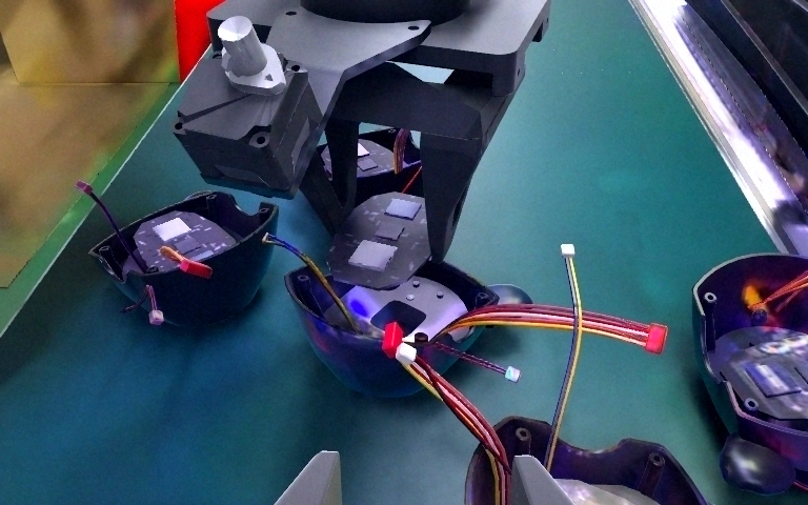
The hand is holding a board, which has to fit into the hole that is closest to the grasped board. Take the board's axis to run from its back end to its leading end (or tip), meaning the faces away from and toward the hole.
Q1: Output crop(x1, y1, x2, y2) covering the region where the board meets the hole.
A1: crop(260, 200, 490, 430)
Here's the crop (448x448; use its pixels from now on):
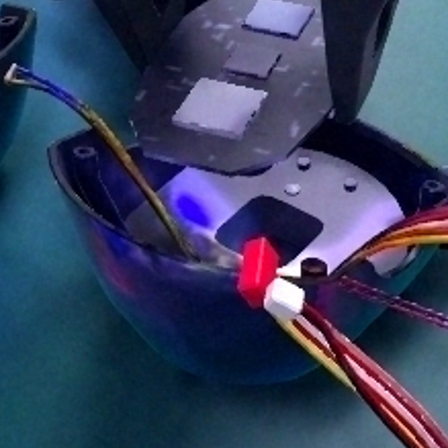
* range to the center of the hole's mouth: 33.6 cm

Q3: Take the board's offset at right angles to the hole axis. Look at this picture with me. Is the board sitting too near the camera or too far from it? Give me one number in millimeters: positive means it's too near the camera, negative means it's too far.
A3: +8.0 mm

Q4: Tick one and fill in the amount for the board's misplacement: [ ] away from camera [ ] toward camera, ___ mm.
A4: Toward camera, 8.0 mm
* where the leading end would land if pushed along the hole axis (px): (252, 254)
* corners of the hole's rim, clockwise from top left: (206, 238), (260, 190), (331, 223), (279, 274)
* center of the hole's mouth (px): (269, 230)
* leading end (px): (249, 162)
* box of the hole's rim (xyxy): [206, 190, 331, 274]

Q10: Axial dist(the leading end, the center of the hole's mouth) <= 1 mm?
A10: no
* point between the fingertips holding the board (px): (255, 86)
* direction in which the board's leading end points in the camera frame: [0.00, 0.79, 0.61]
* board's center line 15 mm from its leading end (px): (248, 108)
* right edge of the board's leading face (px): (276, 161)
